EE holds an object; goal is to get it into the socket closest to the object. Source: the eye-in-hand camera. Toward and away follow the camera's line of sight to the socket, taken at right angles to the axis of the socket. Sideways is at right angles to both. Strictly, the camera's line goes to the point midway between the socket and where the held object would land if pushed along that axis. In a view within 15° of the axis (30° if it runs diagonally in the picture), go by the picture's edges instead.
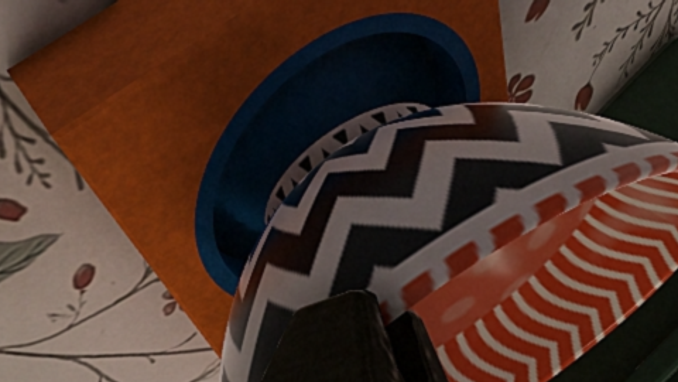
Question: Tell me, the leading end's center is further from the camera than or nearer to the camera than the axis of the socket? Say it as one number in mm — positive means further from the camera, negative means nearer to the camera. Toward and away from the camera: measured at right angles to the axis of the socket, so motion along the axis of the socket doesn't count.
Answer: -5
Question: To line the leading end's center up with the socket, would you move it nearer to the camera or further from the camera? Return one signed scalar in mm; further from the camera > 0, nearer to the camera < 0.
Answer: 5
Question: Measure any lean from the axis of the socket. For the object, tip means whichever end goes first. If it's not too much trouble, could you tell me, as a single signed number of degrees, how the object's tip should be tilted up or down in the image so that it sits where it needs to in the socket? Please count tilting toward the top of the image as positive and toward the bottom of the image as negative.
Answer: -10.1°
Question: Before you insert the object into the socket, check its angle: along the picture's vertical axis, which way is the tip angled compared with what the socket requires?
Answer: Up
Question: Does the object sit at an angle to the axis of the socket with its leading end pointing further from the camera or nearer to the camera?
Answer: Nearer
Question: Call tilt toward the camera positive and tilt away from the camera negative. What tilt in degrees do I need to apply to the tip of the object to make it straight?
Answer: -9.0°
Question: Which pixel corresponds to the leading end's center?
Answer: (356, 178)
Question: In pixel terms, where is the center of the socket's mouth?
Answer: (349, 172)
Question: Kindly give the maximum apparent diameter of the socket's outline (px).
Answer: 308 px
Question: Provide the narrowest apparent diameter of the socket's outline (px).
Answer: 191 px
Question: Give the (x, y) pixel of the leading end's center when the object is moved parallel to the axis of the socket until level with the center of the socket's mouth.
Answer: (340, 163)
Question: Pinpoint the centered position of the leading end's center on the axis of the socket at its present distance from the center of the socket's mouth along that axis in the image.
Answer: (365, 187)
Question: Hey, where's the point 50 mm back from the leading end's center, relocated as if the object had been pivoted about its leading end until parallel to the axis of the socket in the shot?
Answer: (501, 317)
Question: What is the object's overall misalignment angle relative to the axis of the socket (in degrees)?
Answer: 13.5 degrees
